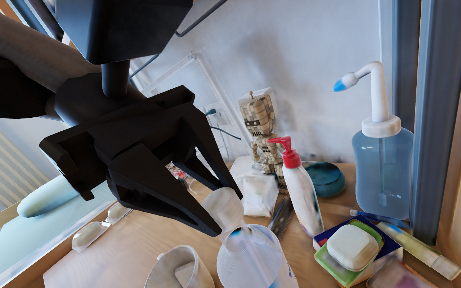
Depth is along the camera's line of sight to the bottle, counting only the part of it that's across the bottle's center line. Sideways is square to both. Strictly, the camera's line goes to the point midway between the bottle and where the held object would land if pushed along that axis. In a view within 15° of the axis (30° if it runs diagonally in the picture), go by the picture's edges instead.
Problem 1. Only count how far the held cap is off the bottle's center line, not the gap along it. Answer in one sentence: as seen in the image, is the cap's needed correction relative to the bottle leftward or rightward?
Its needed correction is leftward.

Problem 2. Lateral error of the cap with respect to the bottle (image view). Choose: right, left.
Right

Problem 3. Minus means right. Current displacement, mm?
-2 mm

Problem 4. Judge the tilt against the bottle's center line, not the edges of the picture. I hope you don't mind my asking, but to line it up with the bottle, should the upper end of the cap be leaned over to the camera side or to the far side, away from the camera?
Camera side

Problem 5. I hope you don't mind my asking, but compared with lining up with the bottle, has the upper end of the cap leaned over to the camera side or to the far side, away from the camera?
Far side

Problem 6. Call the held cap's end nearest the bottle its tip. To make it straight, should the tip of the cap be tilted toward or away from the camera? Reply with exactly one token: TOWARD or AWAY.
AWAY
